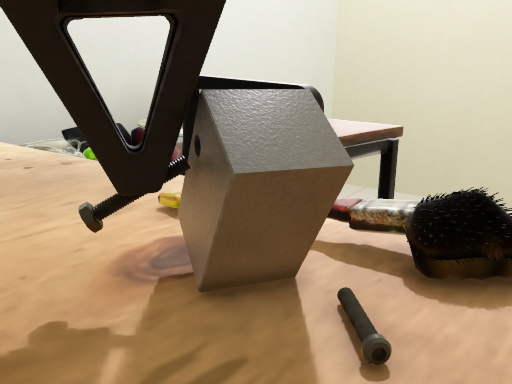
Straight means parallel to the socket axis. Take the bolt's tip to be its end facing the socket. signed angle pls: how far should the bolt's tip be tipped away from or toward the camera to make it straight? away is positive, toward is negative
+13.3°
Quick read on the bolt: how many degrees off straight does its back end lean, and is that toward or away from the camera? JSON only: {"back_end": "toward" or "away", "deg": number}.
{"back_end": "away", "deg": 13.3}
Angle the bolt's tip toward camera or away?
away
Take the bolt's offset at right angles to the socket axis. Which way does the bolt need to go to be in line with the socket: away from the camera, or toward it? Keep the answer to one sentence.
It needs to go toward the camera.
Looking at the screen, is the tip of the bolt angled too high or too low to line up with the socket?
Too high
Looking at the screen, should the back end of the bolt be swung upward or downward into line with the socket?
upward
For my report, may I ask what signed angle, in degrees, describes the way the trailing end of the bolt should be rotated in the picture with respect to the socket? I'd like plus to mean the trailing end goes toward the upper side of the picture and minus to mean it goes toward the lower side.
+26.9°
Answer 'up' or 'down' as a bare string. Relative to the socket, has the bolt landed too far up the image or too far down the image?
down
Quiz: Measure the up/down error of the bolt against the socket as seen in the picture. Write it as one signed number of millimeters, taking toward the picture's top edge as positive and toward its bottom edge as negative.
-5.4 mm
